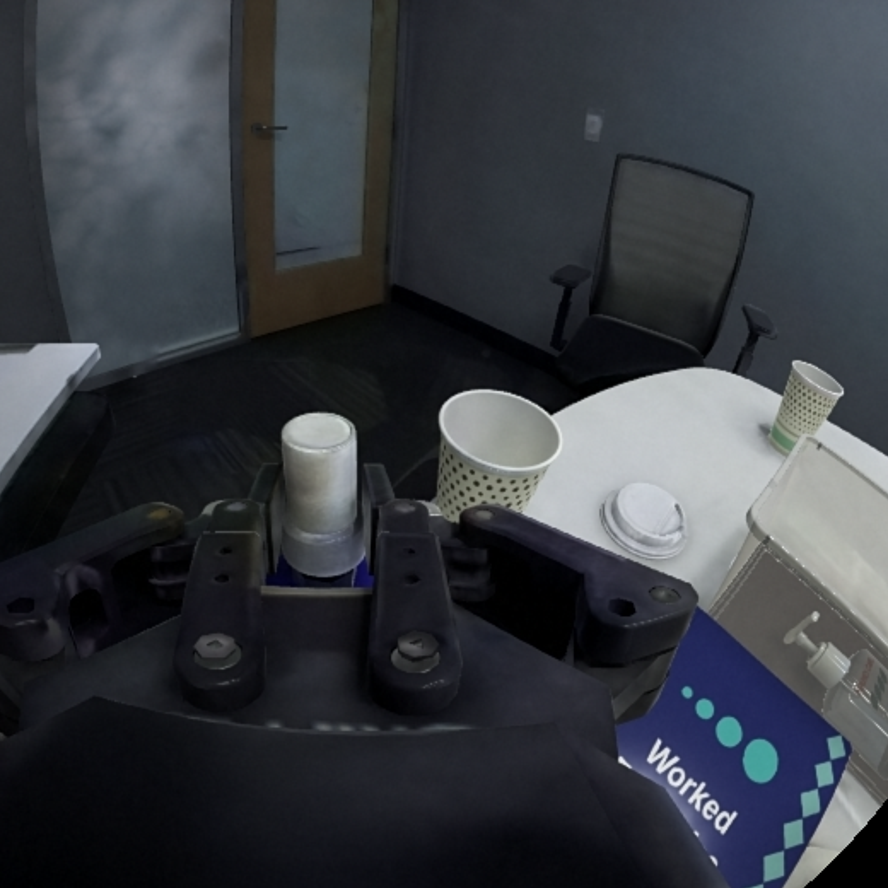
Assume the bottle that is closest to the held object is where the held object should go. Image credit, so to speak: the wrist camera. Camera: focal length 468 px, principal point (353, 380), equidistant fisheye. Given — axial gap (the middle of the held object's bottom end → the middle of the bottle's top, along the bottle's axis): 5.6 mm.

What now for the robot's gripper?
Tilt the held object's back end 5.2 degrees towards the camera, pivoting on its bottom. Then guide it straight on.
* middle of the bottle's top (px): (324, 556)
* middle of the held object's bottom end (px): (324, 546)
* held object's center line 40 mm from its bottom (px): (319, 450)
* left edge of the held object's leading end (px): (282, 546)
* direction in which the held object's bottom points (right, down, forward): [0.00, 0.90, 0.43]
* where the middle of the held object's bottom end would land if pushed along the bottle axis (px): (324, 556)
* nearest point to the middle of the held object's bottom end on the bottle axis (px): (324, 546)
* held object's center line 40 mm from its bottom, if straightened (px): (323, 457)
